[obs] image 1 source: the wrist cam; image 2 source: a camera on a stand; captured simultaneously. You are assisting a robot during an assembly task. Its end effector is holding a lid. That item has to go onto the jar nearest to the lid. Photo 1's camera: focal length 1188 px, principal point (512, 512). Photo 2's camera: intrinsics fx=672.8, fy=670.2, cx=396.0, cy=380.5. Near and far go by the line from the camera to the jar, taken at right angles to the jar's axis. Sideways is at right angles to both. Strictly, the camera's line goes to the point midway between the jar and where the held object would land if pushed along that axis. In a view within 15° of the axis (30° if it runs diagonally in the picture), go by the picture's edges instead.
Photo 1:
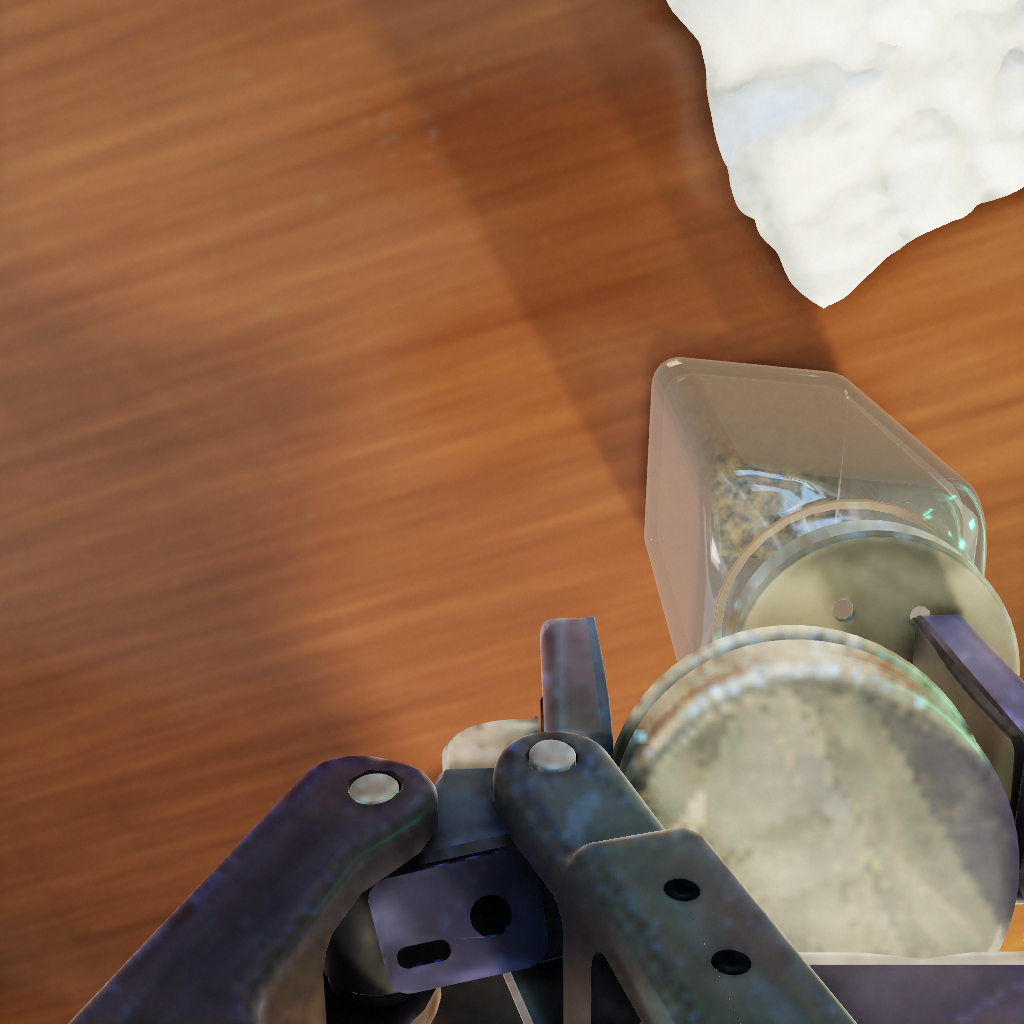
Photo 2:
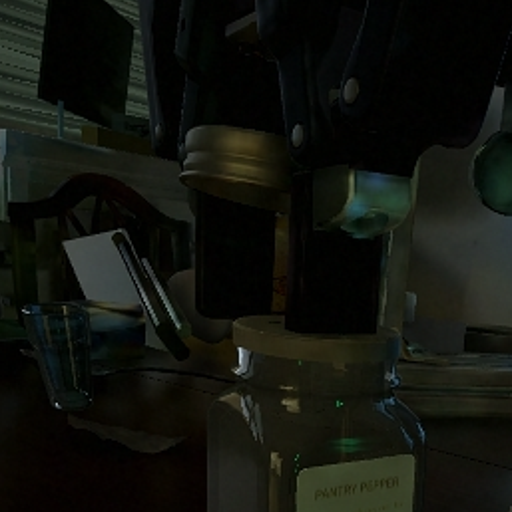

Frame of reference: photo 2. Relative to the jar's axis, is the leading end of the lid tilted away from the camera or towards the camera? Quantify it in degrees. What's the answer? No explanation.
towards, 4°

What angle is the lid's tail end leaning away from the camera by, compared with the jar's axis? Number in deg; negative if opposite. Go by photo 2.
+4

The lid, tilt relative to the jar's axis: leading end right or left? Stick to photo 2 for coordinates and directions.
left

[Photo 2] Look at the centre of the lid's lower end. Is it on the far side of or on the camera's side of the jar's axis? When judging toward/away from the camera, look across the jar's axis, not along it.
far side

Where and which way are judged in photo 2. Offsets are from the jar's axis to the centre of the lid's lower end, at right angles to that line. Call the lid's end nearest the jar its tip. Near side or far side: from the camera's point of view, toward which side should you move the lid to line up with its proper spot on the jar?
Near side

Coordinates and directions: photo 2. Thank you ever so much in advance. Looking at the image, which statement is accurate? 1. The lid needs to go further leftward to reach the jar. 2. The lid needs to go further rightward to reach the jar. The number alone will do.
2

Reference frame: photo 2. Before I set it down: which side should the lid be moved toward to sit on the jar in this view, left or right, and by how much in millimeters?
Right, 13 millimeters
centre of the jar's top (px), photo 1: (873, 679)
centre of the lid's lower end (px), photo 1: (797, 819)
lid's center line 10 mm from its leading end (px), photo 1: (819, 858)
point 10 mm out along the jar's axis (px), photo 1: (897, 711)
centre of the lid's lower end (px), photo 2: (273, 202)
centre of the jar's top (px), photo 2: (317, 325)
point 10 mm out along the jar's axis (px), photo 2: (321, 284)
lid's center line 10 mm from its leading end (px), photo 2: (280, 162)
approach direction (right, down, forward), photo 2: [-0.10, 0.98, 0.19]
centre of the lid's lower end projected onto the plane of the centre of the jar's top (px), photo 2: (266, 315)
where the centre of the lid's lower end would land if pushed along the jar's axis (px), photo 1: (748, 710)
